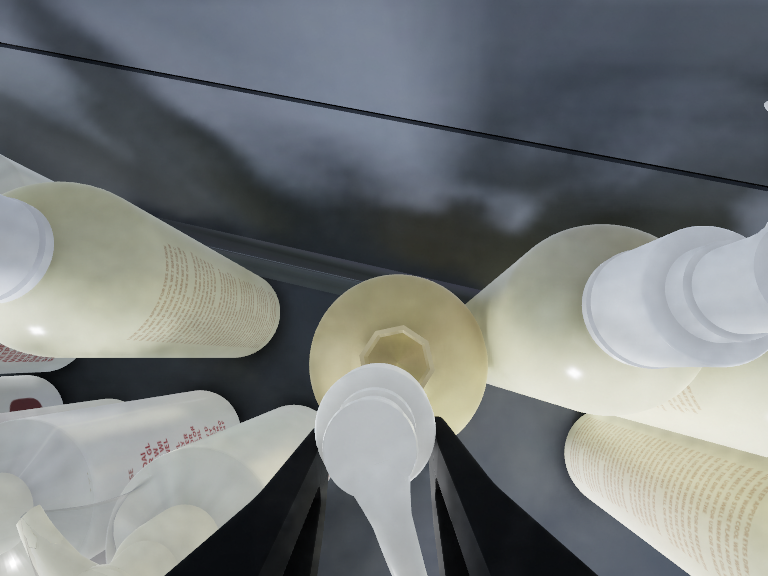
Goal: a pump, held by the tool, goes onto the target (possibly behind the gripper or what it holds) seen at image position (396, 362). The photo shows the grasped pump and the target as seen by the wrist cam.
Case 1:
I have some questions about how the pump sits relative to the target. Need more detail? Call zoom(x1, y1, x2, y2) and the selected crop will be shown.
zoom(230, 300, 500, 570)
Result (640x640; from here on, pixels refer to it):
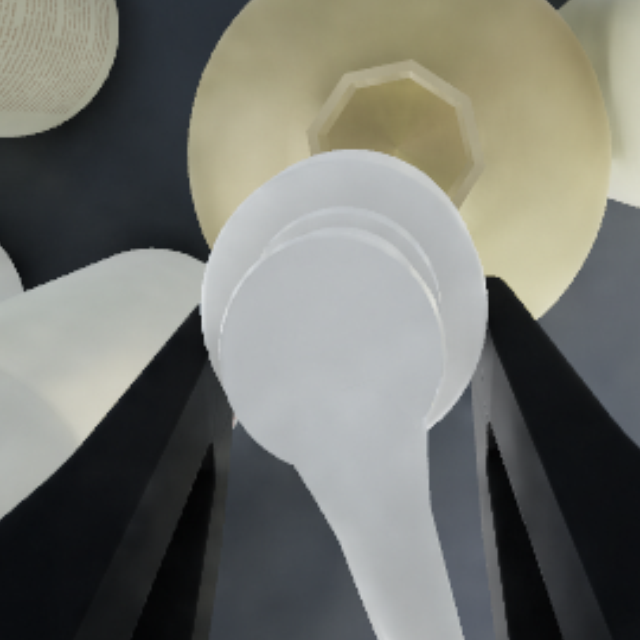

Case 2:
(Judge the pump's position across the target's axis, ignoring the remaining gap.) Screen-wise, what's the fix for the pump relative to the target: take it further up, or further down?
Take it further up on the screen.

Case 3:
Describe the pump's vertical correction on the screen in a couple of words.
Move it up

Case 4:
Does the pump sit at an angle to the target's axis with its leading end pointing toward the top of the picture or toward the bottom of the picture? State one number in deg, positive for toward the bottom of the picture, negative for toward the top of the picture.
-1
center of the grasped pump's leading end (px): (352,274)
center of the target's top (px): (394,149)
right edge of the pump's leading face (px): (475,274)
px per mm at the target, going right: 7.5

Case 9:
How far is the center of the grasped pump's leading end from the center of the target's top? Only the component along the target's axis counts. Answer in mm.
Hard to tell when looking along the axis: about 4 to 18 mm. A look from the side would settle it.
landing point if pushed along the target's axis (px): (356,262)
